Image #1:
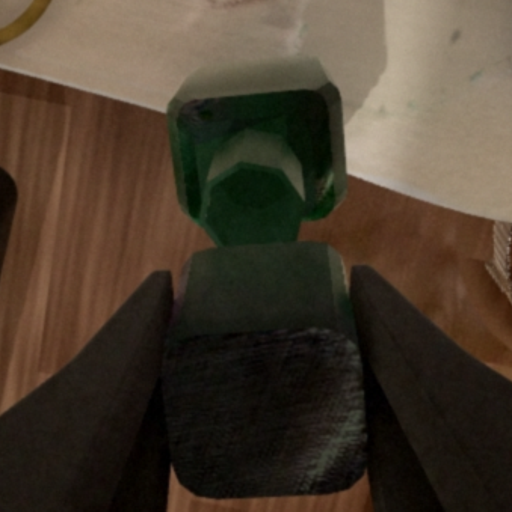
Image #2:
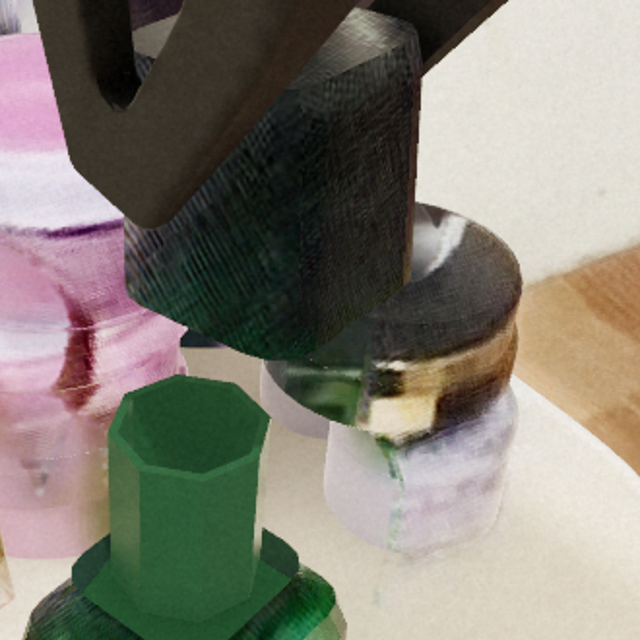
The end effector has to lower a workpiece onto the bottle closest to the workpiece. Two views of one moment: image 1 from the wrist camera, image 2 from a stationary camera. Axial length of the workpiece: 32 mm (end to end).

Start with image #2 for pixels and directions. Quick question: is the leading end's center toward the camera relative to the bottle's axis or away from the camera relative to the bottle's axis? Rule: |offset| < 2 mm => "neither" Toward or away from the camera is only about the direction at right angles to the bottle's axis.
toward
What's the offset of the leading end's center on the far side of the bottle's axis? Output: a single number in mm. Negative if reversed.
-4
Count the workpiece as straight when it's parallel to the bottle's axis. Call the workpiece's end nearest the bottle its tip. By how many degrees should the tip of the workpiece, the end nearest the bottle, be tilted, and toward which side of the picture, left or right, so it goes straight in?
2.7° to the left
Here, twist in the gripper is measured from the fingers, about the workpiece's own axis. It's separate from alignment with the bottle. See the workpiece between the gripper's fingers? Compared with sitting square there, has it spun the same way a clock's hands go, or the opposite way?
It has spun the opposite way to a clock's hands, by 3.5°.
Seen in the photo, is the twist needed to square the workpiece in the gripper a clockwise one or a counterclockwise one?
It's a clockwise twist.
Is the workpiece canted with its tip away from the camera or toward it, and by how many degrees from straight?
Tip toward the camera, 3.1°
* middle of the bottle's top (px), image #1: (251, 212)
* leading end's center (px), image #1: (266, 317)
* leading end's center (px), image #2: (268, 279)
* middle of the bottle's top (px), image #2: (190, 424)
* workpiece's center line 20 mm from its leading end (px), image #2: (270, 134)
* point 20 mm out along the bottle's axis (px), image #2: (192, 312)
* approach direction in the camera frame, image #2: [-0.05, 0.80, 0.60]
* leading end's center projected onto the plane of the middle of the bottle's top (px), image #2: (256, 447)
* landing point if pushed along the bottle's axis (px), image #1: (268, 254)
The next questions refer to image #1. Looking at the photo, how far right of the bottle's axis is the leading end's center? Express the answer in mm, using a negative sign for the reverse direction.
4
